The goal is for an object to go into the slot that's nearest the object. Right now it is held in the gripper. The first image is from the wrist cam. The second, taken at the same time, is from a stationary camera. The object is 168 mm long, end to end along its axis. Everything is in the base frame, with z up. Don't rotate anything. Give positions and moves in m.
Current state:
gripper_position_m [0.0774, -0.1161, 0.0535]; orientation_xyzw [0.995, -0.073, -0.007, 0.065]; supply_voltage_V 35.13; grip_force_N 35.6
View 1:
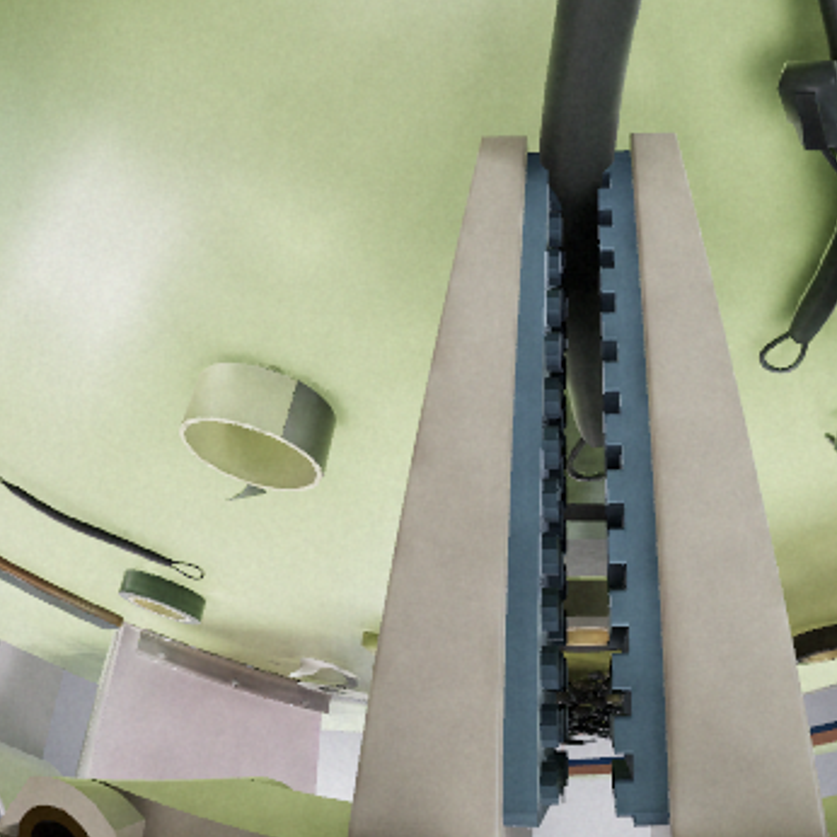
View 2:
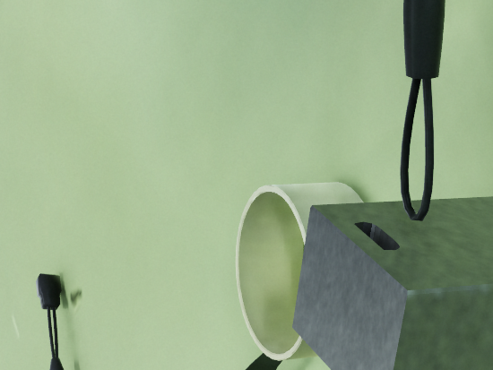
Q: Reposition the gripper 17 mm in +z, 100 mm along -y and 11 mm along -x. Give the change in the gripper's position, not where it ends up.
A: [-0.0110, -0.1000, 0.0170]
